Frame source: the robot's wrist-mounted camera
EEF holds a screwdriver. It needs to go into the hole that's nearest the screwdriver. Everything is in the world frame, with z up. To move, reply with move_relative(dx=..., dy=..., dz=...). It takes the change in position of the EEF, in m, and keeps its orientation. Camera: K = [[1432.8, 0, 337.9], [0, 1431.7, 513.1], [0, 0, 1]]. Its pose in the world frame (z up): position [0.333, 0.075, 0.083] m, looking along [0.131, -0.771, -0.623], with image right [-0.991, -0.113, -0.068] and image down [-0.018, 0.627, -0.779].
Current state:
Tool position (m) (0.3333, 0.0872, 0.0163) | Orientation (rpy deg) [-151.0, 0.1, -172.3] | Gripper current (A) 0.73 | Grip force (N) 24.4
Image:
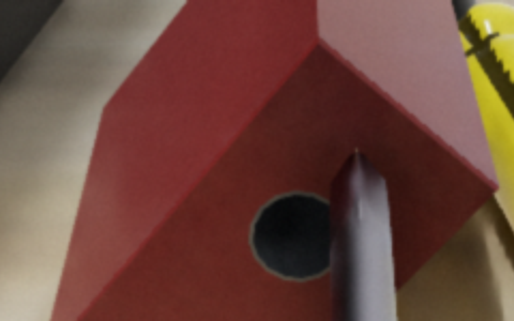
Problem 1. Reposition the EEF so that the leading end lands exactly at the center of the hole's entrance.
move_relative(dx=0.0055, dy=-0.0002, dz=-0.0076)

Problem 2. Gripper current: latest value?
0.73 A
